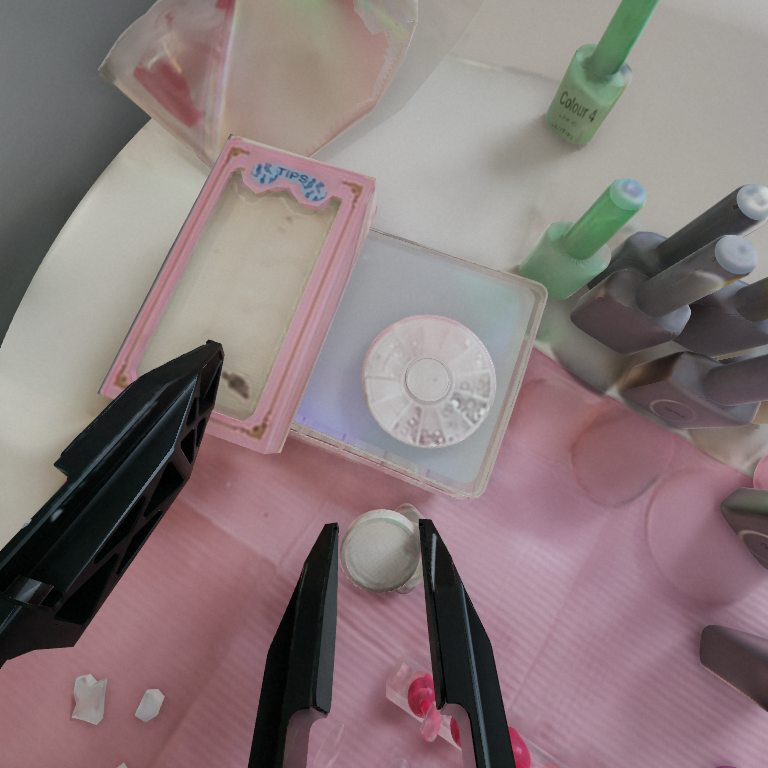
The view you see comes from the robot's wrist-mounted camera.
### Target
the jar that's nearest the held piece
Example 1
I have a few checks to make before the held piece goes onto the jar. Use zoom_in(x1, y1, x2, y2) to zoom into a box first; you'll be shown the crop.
zoom_in(310, 460, 490, 640)
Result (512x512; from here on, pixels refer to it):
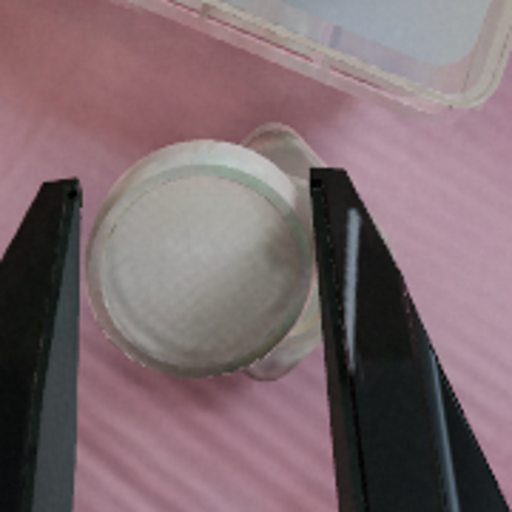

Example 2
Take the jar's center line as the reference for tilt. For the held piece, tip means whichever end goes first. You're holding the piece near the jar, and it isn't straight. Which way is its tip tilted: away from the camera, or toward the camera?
toward

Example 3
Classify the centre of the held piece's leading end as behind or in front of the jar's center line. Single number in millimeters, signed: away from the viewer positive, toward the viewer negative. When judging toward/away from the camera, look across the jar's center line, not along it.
-8.1

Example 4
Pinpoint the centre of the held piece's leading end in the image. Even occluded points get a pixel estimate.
[201, 247]

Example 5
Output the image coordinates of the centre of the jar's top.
[272, 262]

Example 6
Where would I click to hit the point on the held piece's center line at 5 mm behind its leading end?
[200, 265]

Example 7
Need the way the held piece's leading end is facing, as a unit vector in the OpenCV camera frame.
[0.01, -0.01, 1.00]

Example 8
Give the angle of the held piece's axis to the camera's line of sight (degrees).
26

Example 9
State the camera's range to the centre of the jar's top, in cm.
16.8 cm

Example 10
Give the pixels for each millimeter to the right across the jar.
6.4

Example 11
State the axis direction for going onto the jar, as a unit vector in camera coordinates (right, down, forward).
[0.01, 0.17, 0.98]

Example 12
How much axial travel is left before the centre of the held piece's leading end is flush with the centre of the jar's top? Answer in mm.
17.9 mm

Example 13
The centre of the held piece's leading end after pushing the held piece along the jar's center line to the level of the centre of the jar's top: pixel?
[203, 213]

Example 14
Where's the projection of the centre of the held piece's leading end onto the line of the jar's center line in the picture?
[280, 304]
